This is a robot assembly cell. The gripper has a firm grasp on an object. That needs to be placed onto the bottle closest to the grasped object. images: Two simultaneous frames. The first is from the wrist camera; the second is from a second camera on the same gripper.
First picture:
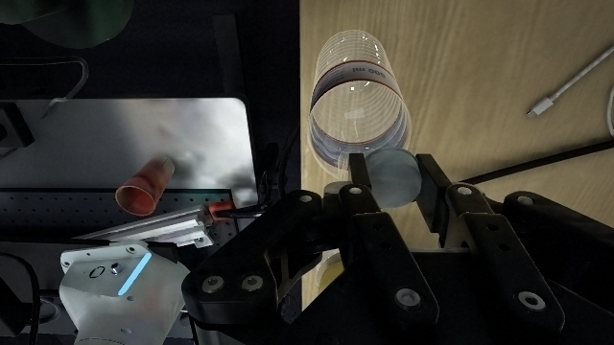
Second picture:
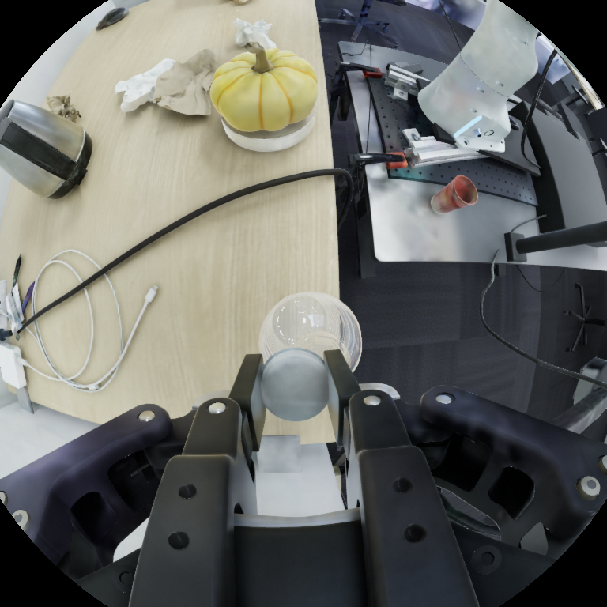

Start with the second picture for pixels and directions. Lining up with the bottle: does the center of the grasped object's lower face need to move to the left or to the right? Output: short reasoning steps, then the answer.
Leading end at [295, 380], bottle at [322, 365]
Gap along the axis ≈ 2.5 mm
Pushed straight on, it lands at [295, 378]
Its miss has a component of 30.1 px to the left
Scale that way ≈ 2.35 px/mm
Offset = 30.1 / 2.35 = 12.8 mm
=> right

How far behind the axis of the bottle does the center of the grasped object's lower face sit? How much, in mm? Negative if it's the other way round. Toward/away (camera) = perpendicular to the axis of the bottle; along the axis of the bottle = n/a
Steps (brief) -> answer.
The second picture: leading end at [295, 380], bottle at [322, 365]
The first picture: leading end at [388, 172], bottle at [362, 177]
Let g be the gap along the axis, d the offset away from the second picture's camera, and s the offset to the right in the second picture
s ≈ -12.8 mm
In the second picture it looks 0.6 mm out along the axis: 0.31 g + 0.93 d + 0.18 s = 0.6
In the first picture it looks -1.3 mm out along the axis: 0.59 g - 0.81 d + 0.07 s = -1.3
Solving: g = 2.5 mm, d = 2.3 mm
=> 2.3
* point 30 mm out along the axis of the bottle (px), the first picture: [367, 218]
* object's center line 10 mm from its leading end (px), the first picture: [391, 184]
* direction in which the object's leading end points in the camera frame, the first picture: [0.05, -0.56, 0.83]
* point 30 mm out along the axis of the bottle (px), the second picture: [336, 390]
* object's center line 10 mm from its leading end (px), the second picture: [295, 389]
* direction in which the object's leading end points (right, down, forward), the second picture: [-0.05, -0.05, 1.00]
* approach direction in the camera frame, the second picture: [-0.07, -0.03, 1.00]
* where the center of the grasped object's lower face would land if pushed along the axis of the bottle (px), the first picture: [388, 169]
